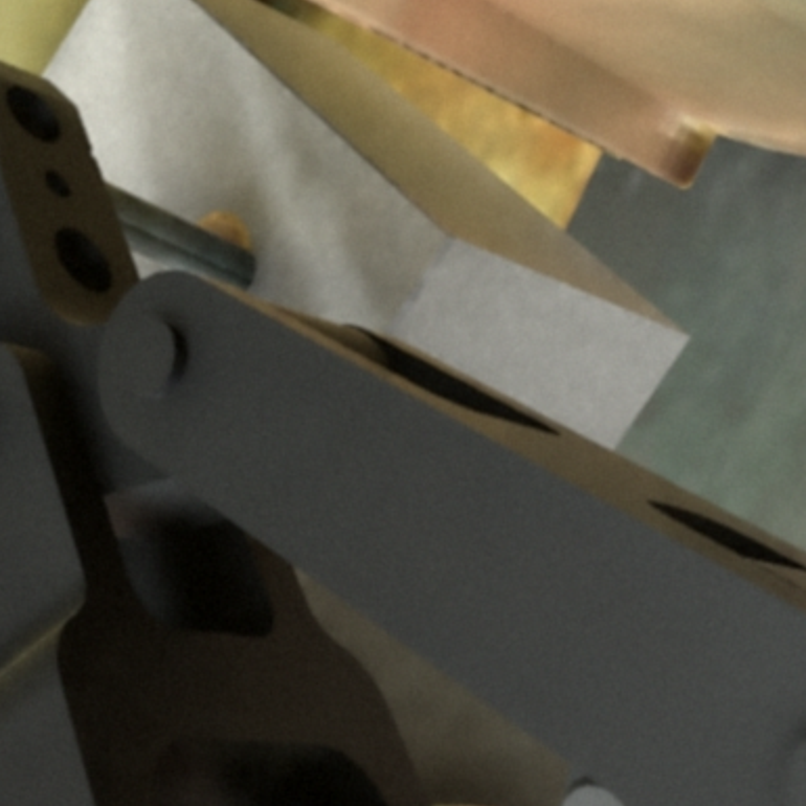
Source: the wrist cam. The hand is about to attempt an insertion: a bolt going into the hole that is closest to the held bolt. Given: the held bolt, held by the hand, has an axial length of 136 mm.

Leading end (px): (238, 272)
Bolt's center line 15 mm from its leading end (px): (147, 230)
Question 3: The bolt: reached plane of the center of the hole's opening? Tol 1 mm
Yes
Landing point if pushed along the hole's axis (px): (239, 273)
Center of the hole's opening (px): (212, 263)
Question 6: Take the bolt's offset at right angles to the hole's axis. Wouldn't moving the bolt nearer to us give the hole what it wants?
No
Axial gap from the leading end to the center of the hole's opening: 0.2 mm
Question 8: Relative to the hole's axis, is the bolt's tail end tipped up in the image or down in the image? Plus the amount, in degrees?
Up, 4°
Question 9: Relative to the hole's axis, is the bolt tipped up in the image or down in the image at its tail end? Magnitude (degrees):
Up, 4°
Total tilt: 4°
